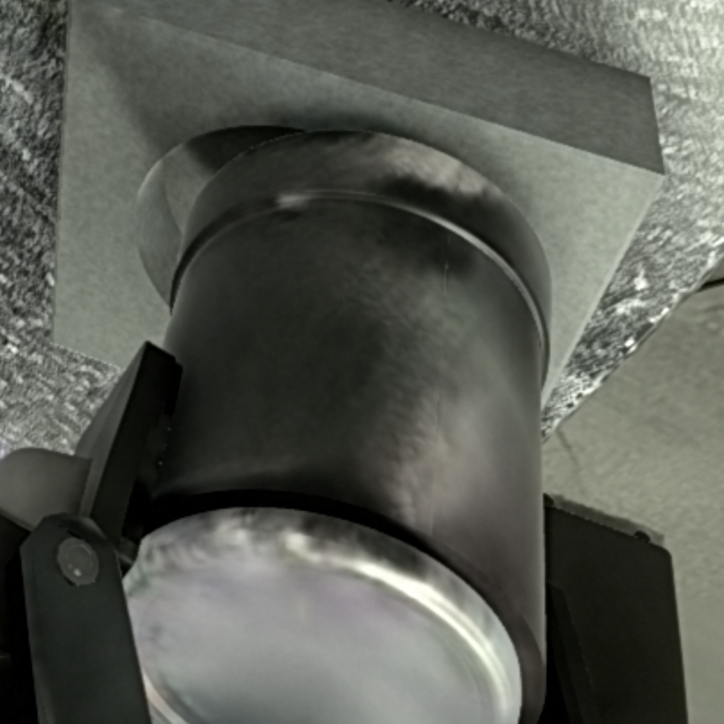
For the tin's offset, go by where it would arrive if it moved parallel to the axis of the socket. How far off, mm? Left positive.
-13.3 mm
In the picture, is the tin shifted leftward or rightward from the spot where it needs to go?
It's shifted rightward.
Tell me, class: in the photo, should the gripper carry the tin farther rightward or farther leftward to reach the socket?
It should carry it farther leftward.
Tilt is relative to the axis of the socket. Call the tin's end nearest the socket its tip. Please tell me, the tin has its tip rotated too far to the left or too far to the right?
Too far to the left.
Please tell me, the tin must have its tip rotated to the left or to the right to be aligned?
To the right.
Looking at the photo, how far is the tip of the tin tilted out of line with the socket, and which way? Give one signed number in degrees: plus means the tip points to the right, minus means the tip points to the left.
-3°
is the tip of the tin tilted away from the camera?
yes
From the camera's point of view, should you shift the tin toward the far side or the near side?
The far side
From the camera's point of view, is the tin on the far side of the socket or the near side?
The near side
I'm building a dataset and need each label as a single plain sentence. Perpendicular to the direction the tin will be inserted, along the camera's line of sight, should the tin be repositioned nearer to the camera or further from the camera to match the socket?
It should be repositioned further from the camera.
